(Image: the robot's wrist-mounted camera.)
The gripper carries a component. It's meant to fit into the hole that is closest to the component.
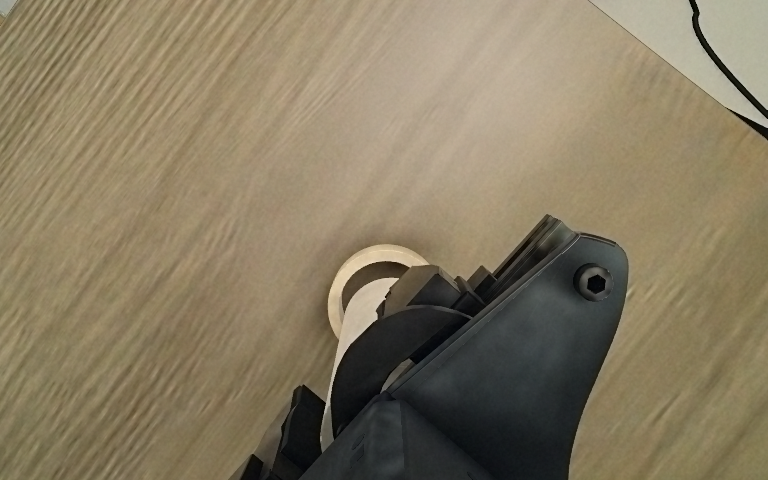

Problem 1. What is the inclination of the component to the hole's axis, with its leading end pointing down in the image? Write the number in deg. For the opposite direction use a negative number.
-0.3

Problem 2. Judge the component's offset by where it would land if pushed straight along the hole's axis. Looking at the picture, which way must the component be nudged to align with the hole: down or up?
Down

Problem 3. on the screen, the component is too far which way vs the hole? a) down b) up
b

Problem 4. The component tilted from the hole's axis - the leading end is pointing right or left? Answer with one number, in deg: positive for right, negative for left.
-0.7
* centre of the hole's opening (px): (385, 307)
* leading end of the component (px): (391, 324)
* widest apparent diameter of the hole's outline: 94 px
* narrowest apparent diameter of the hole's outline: 91 px
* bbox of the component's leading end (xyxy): [343, 277, 438, 370]
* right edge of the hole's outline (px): (433, 307)
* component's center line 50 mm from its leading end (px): (393, 374)
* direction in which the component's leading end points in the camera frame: [0.00, -0.13, 0.99]
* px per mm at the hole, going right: 2.9

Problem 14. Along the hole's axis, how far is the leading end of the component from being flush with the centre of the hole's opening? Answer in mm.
Can't tell exactly when looking along the axis: roughly 28 to 56 mm. A look from the side would settle it.
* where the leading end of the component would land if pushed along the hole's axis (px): (391, 301)
